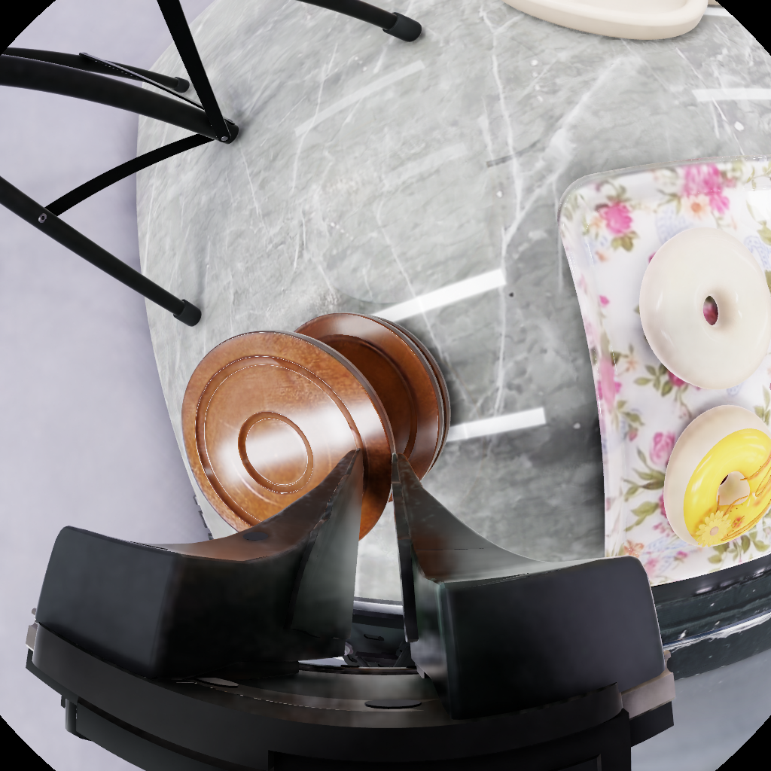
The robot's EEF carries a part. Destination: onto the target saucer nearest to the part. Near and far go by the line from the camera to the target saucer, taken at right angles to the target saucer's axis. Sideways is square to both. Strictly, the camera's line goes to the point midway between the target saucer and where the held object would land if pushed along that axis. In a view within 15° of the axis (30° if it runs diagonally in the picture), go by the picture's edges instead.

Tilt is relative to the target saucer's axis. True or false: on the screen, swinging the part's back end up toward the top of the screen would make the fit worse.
False

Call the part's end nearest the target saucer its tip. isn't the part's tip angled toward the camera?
no

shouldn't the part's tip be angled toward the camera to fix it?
yes

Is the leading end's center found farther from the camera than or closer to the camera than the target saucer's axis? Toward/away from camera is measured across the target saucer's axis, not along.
farther

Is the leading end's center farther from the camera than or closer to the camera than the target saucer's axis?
farther

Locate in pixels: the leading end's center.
x=281, y=448

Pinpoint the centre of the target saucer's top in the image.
x=340, y=415

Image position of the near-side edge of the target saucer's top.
x=428, y=373

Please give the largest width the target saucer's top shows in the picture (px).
200 px

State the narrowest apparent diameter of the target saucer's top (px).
165 px

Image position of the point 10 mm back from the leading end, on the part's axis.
x=271, y=455

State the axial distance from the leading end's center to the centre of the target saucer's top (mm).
41.2 mm

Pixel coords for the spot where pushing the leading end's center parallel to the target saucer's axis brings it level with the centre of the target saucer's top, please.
x=328, y=425

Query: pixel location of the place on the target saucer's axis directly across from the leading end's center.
x=293, y=437
